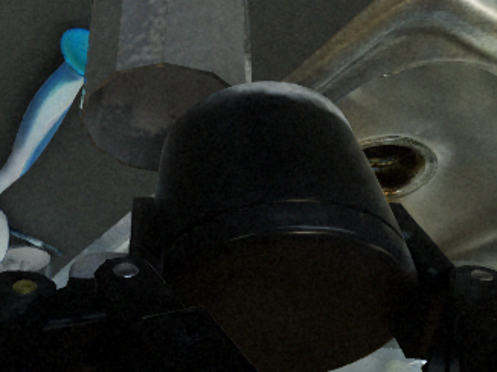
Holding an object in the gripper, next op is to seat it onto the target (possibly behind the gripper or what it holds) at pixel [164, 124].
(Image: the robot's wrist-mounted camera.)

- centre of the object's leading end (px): [255, 157]
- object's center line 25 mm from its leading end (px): [264, 227]
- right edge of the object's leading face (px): [350, 153]
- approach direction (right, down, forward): [0.05, -0.89, 0.46]
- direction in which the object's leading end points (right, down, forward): [0.01, -0.77, 0.64]
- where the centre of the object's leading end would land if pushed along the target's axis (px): [253, 114]
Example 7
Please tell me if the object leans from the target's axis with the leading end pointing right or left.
left
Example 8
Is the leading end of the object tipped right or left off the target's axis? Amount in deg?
3 degrees left
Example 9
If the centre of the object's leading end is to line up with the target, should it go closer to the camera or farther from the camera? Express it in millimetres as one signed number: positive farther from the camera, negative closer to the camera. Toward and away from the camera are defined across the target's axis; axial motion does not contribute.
3.5
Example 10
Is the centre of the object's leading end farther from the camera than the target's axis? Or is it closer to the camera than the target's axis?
closer
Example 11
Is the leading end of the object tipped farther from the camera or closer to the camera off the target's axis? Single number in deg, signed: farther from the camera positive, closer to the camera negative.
12
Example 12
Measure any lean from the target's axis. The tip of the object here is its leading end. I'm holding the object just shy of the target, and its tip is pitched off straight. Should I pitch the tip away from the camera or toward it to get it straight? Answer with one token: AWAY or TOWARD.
TOWARD
